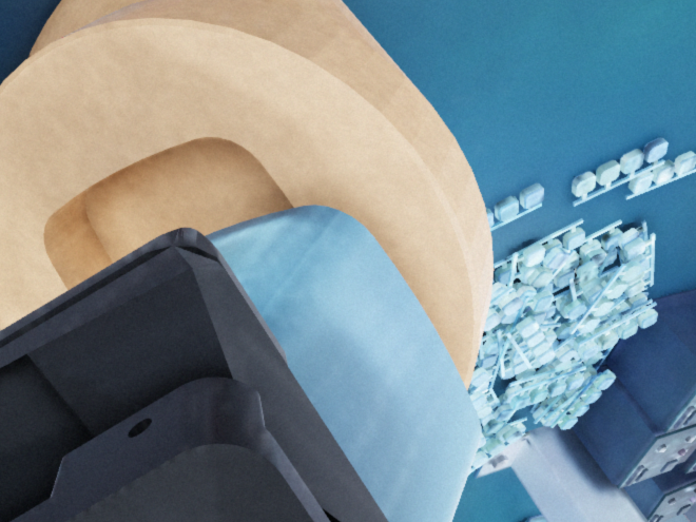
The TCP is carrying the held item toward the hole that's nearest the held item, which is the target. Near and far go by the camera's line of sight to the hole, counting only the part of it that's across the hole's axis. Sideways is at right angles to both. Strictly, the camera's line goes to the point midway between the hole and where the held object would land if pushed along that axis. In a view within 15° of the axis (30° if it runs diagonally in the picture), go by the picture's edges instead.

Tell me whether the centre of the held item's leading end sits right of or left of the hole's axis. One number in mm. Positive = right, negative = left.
30
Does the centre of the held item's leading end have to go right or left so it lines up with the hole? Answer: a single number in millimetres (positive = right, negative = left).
-30
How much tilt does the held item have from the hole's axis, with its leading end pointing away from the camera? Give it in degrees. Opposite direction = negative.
-5
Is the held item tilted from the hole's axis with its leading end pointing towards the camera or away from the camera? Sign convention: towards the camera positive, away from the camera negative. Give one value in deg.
5
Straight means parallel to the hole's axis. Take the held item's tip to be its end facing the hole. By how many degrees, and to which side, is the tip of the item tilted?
4° to the right
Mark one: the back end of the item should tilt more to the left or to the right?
right
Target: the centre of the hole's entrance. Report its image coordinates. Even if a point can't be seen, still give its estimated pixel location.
(200, 295)
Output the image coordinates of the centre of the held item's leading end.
(301, 358)
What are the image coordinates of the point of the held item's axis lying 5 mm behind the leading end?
(293, 371)
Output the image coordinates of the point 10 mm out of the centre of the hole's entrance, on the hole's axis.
(183, 316)
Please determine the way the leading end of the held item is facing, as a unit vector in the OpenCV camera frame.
[0.40, -0.50, 0.77]
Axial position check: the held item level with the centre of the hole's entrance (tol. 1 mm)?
No
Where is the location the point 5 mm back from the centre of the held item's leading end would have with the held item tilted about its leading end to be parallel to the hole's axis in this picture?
(294, 370)
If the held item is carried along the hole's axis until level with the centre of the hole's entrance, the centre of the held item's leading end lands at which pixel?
(321, 321)
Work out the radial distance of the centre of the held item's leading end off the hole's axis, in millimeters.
33 mm
